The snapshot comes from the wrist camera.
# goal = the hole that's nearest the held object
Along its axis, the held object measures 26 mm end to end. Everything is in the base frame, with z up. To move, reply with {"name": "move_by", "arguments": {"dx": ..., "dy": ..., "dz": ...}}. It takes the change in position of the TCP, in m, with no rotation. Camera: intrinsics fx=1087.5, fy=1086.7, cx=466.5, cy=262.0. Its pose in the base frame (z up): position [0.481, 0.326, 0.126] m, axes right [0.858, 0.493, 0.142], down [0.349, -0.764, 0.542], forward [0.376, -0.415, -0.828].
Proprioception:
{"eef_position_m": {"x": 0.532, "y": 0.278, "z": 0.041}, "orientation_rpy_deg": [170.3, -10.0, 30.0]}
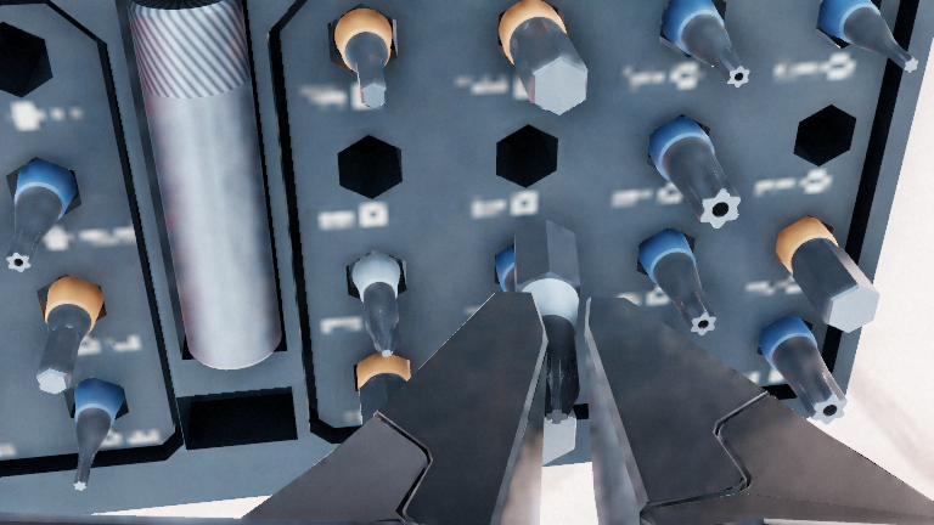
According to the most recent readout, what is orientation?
[170.3, -10.0, 30.0]
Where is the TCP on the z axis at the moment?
0.041 m
